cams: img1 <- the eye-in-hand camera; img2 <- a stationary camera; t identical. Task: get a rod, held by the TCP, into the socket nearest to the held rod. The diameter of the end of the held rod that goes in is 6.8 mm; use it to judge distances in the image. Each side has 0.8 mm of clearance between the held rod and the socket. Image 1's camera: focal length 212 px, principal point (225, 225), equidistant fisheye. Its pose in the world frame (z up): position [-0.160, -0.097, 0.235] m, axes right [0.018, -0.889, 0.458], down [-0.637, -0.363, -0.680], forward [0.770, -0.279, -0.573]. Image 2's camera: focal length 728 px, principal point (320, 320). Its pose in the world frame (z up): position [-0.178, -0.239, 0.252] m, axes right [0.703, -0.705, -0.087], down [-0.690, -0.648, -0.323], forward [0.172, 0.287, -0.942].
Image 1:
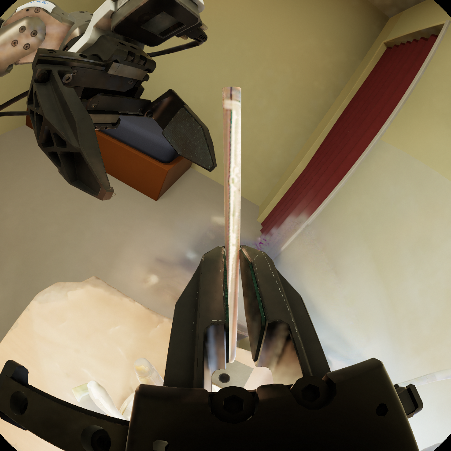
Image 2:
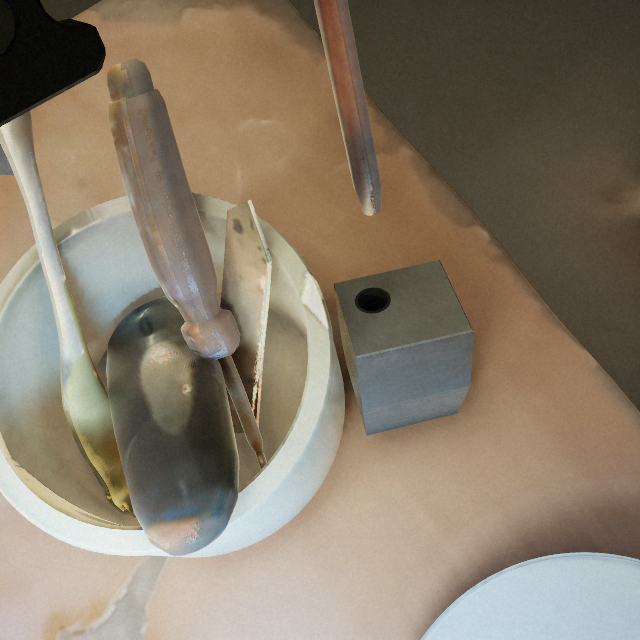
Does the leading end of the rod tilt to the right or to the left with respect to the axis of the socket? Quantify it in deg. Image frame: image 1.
right, 9°
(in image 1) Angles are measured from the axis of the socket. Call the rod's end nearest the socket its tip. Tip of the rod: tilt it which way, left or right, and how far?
9° to the left
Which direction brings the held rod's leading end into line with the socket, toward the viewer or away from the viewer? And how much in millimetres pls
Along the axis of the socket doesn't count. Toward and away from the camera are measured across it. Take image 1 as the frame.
toward, 2.1 mm
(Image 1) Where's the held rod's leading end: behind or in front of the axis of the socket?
behind
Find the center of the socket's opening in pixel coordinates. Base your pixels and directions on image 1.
(224, 378)
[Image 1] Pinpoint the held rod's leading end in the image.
(231, 360)
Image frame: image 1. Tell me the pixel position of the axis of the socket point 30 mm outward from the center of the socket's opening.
(230, 363)
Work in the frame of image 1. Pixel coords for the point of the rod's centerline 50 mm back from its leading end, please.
(231, 321)
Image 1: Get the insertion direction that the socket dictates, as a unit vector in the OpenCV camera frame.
[-0.15, 0.90, 0.41]
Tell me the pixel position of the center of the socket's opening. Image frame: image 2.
(372, 300)
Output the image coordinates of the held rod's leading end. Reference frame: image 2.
(372, 210)
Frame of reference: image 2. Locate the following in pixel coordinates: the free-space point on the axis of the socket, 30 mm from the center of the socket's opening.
(365, 218)
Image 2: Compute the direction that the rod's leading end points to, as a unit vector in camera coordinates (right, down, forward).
[0.21, 0.75, 0.63]
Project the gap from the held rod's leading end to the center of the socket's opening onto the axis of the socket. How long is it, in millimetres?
31.8 mm
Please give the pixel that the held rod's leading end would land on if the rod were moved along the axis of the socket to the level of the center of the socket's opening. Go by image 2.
(379, 297)
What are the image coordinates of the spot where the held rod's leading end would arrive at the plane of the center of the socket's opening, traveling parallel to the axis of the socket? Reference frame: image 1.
(224, 376)
